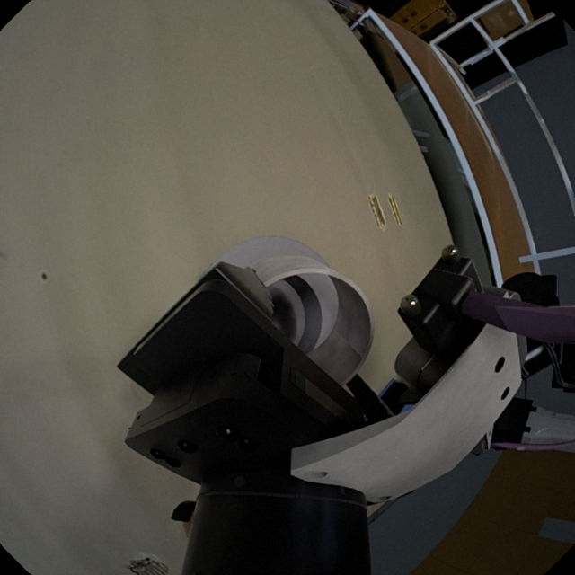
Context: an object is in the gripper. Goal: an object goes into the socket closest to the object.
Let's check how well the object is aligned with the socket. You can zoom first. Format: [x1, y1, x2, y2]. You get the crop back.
[120, 140, 360, 380]
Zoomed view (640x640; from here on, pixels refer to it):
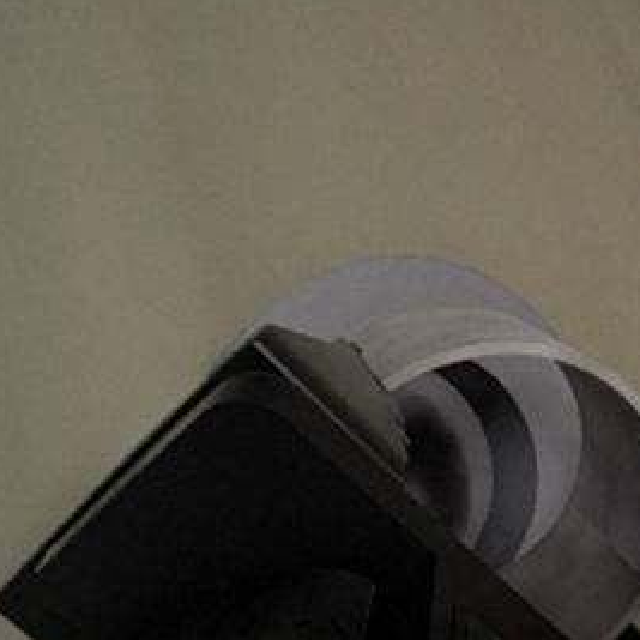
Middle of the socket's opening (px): (429, 477)
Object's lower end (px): (443, 459)
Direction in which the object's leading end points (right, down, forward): [-0.22, -0.26, 0.94]
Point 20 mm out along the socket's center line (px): (461, 477)
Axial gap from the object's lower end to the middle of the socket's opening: 32.6 mm
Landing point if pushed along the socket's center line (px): (392, 461)

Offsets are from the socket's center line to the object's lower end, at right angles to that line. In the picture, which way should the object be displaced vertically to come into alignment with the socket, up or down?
Down

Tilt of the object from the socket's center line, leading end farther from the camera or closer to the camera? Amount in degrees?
15° farther

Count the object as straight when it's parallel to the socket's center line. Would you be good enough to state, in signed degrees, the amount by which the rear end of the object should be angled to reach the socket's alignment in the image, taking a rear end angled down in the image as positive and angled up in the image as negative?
-22°

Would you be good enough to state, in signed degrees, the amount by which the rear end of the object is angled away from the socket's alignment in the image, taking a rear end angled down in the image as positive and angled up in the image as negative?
+22°

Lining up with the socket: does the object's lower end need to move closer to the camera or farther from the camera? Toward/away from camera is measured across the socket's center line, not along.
Farther

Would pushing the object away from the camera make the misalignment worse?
No
